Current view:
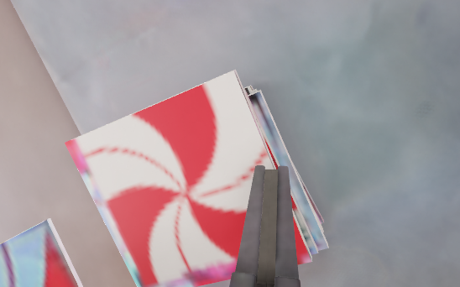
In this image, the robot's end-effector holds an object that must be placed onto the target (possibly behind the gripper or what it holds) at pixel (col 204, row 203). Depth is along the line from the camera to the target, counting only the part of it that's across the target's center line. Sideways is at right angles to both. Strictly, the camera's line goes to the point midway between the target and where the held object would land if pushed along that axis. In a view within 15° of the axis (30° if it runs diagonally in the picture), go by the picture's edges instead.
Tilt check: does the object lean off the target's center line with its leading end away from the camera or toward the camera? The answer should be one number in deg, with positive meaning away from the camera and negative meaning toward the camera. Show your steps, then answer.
If it were straight, the object would be seen about 34° from end-on
It's seen about 33° from end-on
Its rear end leans 34 - 33 = 1° toward the camera, so its leading end points away from the camera
Answer: 1
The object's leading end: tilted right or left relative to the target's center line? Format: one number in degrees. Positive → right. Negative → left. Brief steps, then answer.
Leading end at (185, 195)
10 mm back along its center line: (178, 205)
If it were straight, that would be at (178, 205)
The difference has a component of 0.0 px right
At about 2.03 px/mm, that's 0.0 / 2.03 = 0.0 mm
Its rear end leans asin(0.0 / 10) = 0° that way
Answer: 0
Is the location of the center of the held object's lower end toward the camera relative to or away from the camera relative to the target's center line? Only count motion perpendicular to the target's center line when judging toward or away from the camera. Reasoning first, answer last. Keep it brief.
Leading end at (185, 195), target at (204, 203)
Gap along the axis ≈ 18.4 mm
Pushed straight on, it lands at (195, 180)
Its miss has a component of 15.0 px toward the camera
Scale that way ≈ 1.49 px/mm
Offset = 15.0 / 1.49 = 10.1 mm
Answer: Toward
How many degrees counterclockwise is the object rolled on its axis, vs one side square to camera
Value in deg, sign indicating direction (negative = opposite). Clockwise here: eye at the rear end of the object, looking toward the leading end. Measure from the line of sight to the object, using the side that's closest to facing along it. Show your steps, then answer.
Across its leading end, its midline runs from (145, 108) to (221, 275)
Square to the camera, that would run from (108, 141) to (263, 251)
So it's rolled about 34° clockwise
Answer: -34
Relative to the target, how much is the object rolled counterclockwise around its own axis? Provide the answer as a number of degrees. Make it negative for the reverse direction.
-2
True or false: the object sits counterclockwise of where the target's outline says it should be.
False.
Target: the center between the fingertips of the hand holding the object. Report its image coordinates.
(272, 181)
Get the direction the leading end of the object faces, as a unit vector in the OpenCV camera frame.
[0.20, -0.22, 0.96]
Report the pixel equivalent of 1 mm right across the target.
1.7
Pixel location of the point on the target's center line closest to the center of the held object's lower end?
(195, 221)
